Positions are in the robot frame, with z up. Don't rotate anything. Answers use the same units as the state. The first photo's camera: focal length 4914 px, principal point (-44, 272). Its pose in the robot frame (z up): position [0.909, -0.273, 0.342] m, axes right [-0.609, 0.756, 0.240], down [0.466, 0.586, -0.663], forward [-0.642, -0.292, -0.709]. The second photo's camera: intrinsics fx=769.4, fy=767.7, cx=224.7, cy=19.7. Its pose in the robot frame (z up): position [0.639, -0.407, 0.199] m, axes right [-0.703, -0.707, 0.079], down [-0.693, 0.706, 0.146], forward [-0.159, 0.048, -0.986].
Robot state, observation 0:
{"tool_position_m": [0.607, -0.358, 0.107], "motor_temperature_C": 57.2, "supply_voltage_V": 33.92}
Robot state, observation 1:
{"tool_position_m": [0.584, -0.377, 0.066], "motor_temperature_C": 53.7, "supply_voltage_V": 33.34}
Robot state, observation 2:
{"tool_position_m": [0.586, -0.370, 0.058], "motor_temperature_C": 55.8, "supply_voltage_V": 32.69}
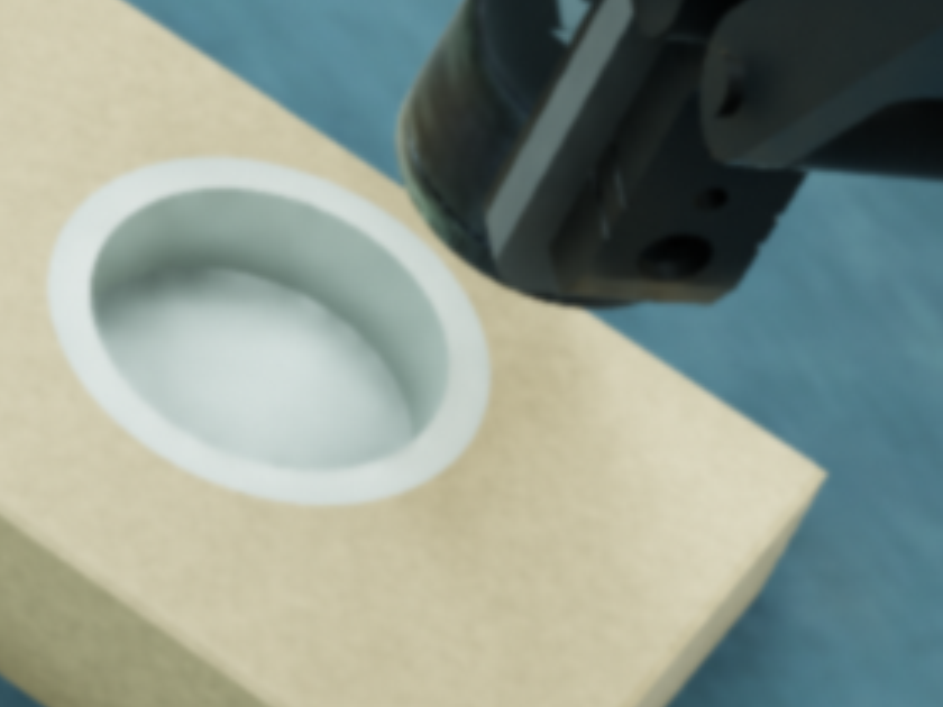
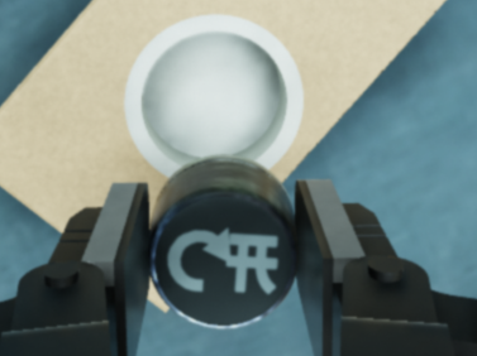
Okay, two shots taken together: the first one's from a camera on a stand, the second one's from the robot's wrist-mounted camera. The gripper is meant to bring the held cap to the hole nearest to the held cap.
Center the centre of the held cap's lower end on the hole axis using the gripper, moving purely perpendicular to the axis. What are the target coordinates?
[0.601, -0.384, 0.058]
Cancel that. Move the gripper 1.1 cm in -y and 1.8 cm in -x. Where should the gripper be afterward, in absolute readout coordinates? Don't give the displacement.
[0.568, -0.381, 0.058]
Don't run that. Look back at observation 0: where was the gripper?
[0.607, -0.358, 0.107]
